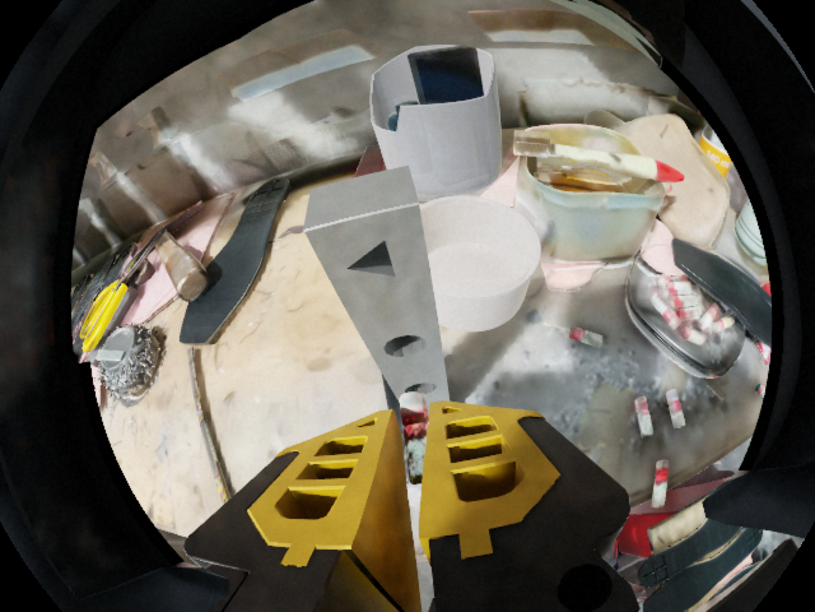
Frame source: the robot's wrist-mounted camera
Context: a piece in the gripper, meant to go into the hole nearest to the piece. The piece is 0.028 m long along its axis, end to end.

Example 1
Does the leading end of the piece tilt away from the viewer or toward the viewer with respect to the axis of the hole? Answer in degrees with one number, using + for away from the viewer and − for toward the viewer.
-5
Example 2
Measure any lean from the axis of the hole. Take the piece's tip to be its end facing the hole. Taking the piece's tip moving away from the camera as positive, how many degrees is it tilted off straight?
-5°
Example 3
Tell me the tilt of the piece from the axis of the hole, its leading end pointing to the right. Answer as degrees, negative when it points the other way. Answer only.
0
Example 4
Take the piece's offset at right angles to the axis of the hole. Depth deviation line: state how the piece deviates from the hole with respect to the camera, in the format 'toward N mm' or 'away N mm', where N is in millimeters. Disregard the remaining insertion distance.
away 4 mm
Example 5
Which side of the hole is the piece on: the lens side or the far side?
the far side
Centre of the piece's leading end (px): (411, 394)
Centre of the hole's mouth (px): (405, 346)
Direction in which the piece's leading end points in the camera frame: [-0.12, -0.85, 0.52]
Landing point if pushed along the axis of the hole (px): (405, 352)
